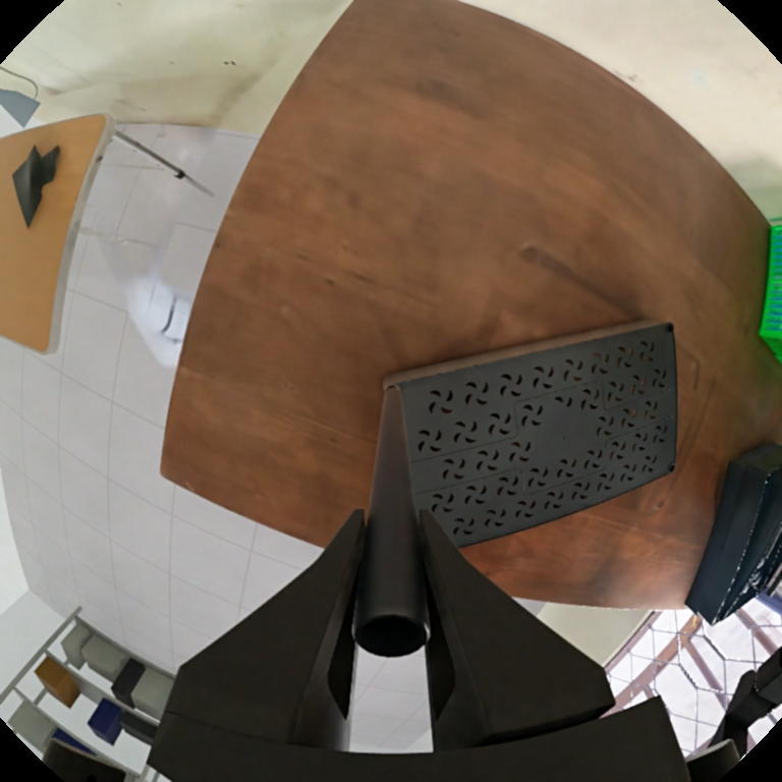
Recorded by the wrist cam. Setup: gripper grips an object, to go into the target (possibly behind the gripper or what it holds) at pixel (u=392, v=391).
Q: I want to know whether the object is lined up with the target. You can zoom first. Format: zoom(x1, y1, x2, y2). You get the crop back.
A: zoom(340, 320, 450, 430)
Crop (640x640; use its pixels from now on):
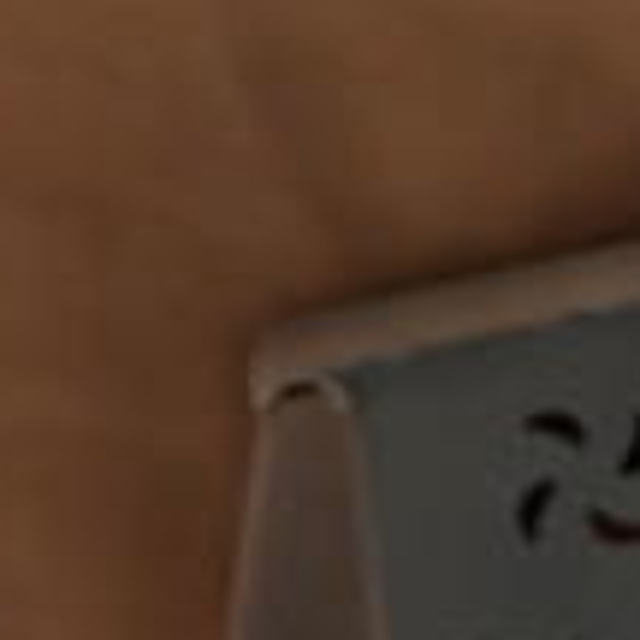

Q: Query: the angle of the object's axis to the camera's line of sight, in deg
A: 10

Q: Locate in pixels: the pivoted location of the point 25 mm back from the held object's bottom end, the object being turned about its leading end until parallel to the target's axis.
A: [311, 463]

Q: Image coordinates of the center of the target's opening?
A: [302, 419]

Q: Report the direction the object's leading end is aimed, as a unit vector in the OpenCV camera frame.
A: [0.01, -0.17, 0.99]

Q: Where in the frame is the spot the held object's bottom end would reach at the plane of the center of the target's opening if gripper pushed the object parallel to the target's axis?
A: [303, 395]

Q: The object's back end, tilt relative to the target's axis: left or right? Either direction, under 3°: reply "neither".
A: neither

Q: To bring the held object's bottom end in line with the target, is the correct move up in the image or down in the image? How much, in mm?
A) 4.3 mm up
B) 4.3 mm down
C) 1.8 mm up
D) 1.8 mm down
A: B

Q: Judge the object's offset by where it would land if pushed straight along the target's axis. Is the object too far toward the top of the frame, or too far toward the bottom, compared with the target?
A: Too far toward the top

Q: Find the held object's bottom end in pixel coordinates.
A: [307, 431]

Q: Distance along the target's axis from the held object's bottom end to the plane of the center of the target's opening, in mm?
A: Can't tell exactly when looking along the axis: about 28 to 65 mm. A look from the side would settle it.

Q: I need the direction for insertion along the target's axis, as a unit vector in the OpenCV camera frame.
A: [-0.02, -0.18, 0.98]
